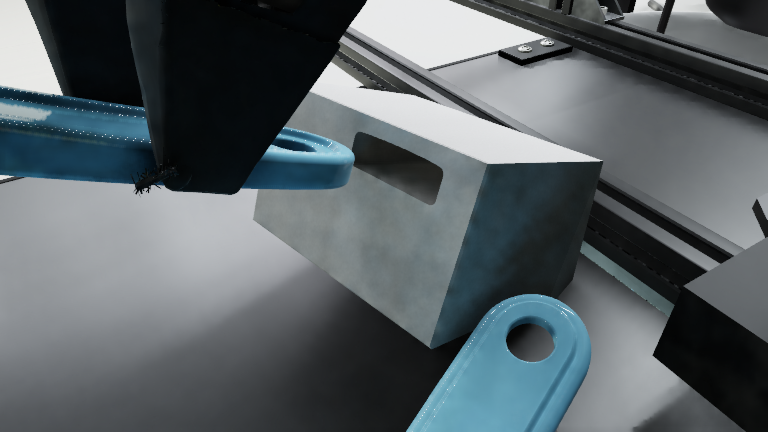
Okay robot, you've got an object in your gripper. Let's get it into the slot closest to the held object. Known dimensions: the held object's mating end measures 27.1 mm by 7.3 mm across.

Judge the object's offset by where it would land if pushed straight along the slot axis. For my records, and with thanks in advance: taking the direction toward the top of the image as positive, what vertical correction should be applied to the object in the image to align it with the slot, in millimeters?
-2.2 mm
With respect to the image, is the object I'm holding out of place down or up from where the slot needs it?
up
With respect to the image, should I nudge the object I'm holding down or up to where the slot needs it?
down
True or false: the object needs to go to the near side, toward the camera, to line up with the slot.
True
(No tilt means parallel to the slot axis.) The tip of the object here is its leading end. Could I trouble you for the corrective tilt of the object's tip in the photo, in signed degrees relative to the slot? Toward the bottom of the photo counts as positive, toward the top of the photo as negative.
-4°
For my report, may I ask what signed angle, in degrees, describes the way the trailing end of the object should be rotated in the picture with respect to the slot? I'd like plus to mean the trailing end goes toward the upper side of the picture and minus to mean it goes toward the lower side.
-4°
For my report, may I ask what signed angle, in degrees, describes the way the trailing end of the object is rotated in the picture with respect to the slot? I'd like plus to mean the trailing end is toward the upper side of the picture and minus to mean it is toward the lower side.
+4°
